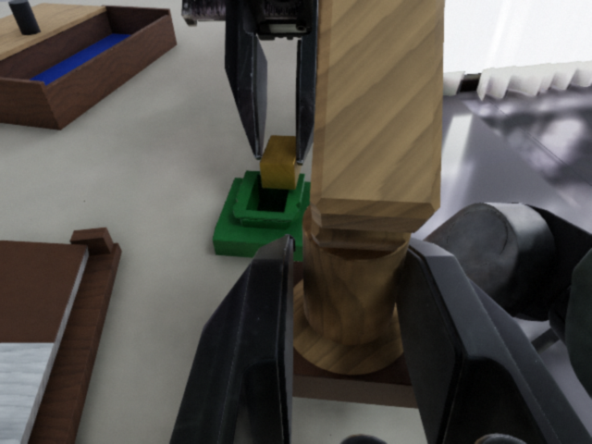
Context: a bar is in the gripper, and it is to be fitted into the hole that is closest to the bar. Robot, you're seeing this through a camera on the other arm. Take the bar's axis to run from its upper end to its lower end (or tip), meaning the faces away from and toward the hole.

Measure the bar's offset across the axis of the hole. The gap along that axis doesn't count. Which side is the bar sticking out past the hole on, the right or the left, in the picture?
right
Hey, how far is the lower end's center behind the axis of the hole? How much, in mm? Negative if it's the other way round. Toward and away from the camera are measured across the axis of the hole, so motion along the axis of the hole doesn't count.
12
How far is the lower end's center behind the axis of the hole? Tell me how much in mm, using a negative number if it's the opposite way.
12
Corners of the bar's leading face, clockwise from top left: (272, 159), (303, 160), (295, 190), (261, 188)
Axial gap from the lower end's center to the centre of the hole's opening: 2 mm
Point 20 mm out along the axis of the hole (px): (267, 156)
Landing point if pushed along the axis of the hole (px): (283, 177)
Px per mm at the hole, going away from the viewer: 1.3
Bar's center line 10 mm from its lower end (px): (282, 156)
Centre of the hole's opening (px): (269, 192)
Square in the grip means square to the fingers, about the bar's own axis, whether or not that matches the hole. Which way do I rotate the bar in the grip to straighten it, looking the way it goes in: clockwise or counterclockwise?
counterclockwise
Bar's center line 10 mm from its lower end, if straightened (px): (282, 156)
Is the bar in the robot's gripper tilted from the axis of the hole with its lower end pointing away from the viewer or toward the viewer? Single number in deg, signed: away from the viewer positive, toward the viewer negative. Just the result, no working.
-1
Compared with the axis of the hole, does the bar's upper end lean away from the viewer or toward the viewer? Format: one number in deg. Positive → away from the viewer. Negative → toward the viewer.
1
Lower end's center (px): (283, 174)
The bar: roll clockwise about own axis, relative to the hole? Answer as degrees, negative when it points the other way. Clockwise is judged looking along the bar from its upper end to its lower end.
2
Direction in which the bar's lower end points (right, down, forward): [0.04, 0.76, 0.65]
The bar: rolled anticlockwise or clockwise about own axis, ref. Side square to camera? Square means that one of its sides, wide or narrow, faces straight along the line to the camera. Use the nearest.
Clockwise
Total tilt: 2°
